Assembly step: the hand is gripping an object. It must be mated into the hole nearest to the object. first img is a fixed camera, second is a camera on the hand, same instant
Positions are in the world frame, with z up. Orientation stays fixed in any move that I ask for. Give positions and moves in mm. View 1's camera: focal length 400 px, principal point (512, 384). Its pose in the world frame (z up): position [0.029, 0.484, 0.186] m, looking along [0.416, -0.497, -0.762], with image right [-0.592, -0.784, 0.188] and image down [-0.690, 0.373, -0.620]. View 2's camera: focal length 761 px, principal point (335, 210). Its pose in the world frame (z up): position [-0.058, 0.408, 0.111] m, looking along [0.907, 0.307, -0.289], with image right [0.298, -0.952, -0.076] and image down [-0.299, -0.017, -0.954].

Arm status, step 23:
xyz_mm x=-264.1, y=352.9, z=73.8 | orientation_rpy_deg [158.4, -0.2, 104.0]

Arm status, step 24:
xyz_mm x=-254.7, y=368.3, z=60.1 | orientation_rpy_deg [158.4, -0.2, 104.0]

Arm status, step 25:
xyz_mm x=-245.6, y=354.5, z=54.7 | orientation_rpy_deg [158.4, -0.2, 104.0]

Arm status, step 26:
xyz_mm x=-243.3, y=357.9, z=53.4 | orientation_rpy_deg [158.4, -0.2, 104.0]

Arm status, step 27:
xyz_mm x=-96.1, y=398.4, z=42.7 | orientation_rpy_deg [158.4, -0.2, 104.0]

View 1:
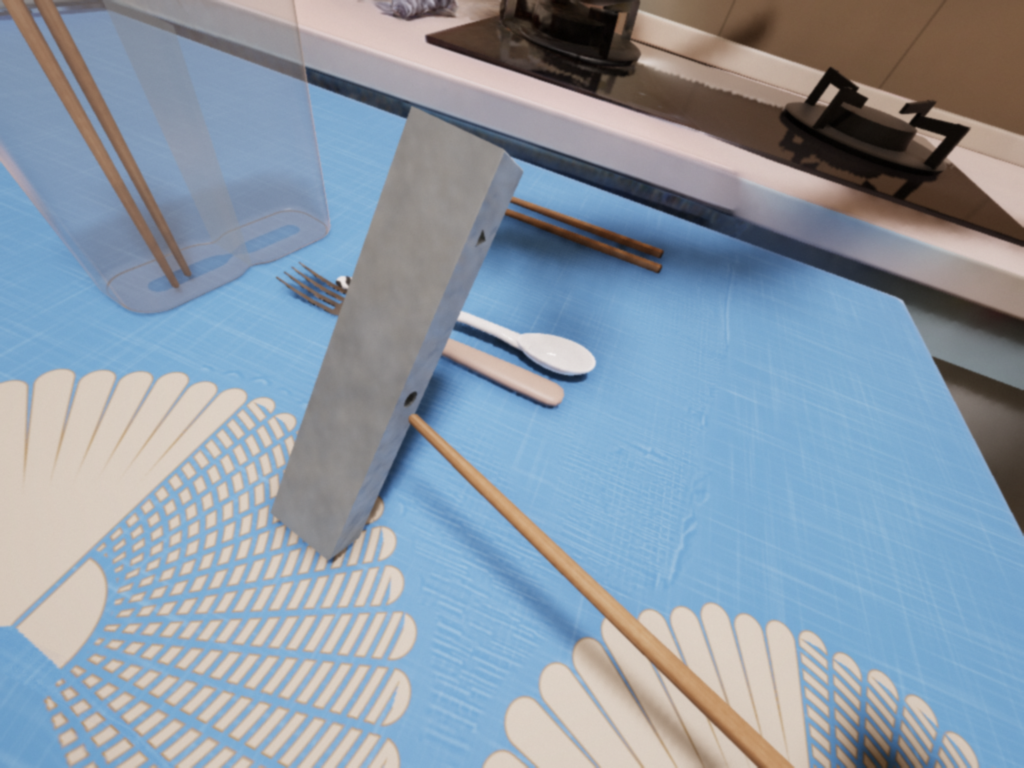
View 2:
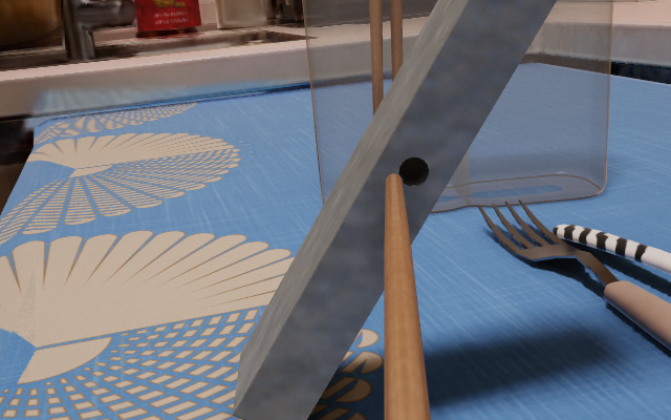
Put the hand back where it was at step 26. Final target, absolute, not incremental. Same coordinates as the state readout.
x=-243.3, y=357.9, z=53.4
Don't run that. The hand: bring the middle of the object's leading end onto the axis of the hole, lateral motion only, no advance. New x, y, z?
x=-94.3, y=393.6, z=42.9
